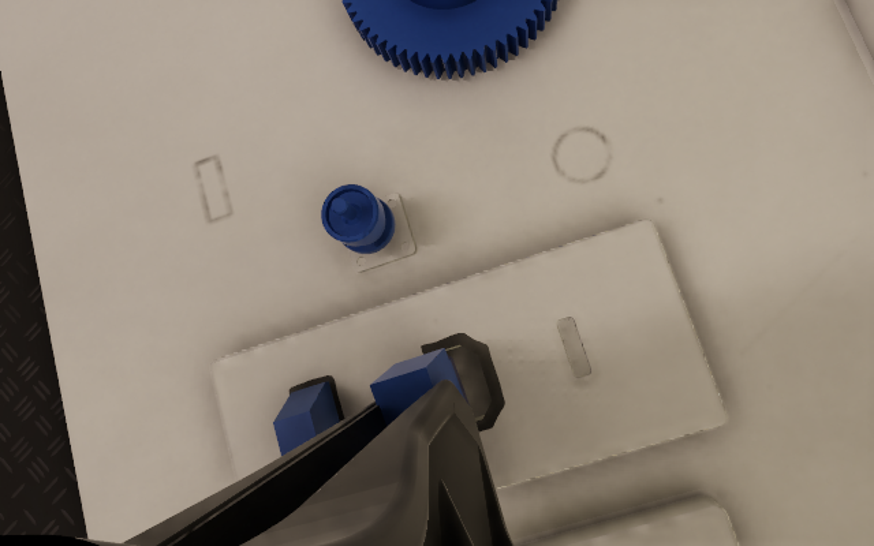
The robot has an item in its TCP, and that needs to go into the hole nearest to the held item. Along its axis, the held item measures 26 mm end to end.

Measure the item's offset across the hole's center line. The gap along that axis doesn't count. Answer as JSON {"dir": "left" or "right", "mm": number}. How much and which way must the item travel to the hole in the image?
{"dir": "right", "mm": 4}

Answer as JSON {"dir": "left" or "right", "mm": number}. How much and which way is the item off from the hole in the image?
{"dir": "left", "mm": 4}

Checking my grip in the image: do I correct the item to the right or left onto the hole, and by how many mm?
Right, 4 mm

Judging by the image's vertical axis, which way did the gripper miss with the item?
Down

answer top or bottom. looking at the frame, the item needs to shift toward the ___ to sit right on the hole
top

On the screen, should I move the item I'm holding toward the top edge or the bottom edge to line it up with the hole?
top
